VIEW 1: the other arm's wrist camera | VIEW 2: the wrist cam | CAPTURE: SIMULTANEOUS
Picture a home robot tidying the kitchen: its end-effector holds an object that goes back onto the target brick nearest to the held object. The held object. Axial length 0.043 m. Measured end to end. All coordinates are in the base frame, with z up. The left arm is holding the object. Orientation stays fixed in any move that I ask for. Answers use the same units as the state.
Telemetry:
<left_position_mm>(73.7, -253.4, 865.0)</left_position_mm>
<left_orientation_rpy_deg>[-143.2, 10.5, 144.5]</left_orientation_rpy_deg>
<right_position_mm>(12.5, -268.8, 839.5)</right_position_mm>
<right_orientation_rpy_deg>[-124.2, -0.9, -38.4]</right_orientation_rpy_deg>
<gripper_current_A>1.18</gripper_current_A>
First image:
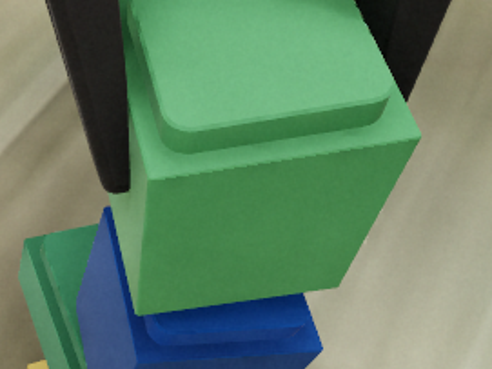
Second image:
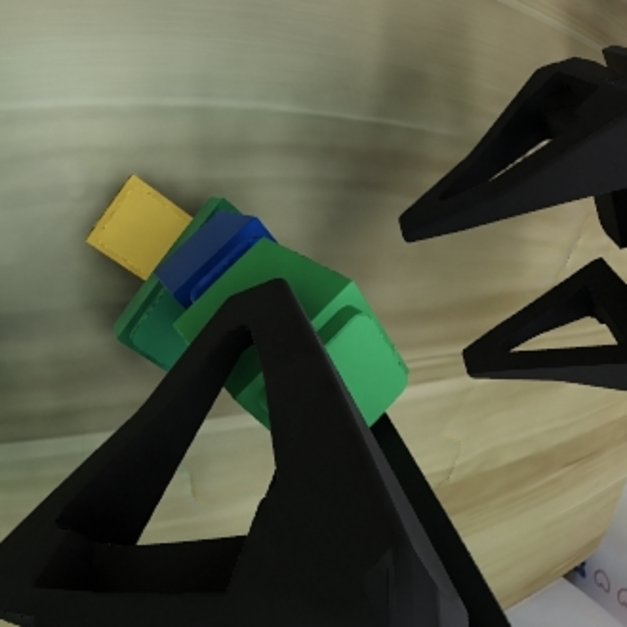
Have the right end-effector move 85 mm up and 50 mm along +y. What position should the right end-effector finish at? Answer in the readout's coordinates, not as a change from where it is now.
(12.5, -218.8, 924.5)
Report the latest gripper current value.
1.18 A
